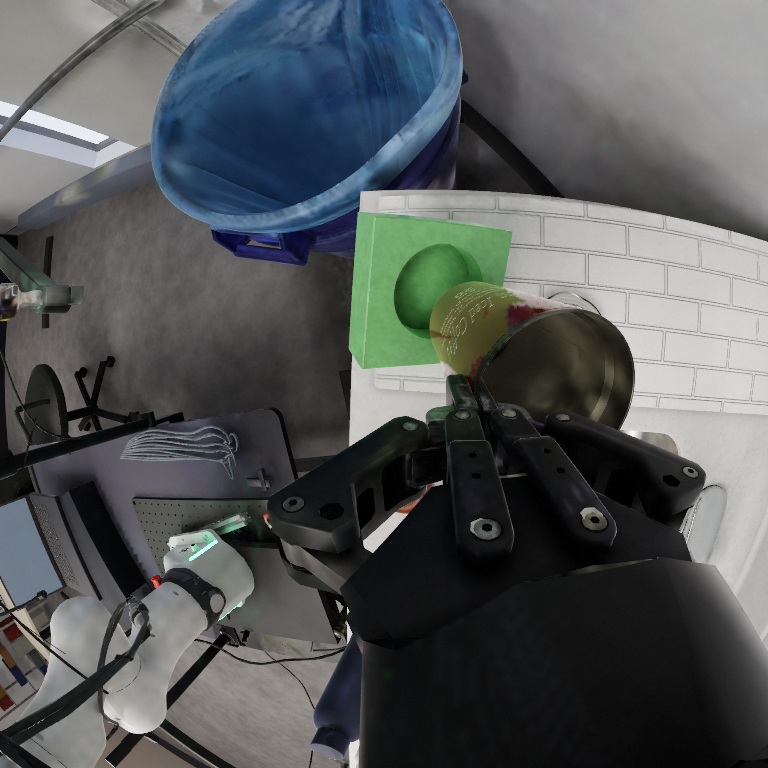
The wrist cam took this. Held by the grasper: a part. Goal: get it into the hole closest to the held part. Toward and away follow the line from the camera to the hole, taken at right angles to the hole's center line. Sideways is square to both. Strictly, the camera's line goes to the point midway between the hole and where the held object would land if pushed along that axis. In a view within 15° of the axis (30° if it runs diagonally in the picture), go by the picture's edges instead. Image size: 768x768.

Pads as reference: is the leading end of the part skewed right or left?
left
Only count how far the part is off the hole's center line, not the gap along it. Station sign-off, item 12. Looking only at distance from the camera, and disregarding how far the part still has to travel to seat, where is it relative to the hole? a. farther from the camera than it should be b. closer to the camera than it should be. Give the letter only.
a
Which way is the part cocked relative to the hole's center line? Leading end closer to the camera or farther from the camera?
farther
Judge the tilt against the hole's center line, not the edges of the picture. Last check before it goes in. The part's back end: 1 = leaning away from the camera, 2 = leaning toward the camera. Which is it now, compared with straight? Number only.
2
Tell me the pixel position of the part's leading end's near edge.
(436, 301)
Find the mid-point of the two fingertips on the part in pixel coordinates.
(462, 393)
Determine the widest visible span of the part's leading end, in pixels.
87
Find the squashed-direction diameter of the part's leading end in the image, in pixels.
82
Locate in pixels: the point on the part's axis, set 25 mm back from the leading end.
(482, 333)
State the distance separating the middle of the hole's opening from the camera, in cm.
29.2 cm
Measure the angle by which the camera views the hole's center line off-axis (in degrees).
32.3
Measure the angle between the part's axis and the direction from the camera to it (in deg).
22.0
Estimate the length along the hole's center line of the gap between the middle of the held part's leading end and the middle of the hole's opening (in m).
0.016
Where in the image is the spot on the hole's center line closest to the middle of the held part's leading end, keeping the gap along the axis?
(450, 298)
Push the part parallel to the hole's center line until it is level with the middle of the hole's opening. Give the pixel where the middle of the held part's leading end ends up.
(462, 318)
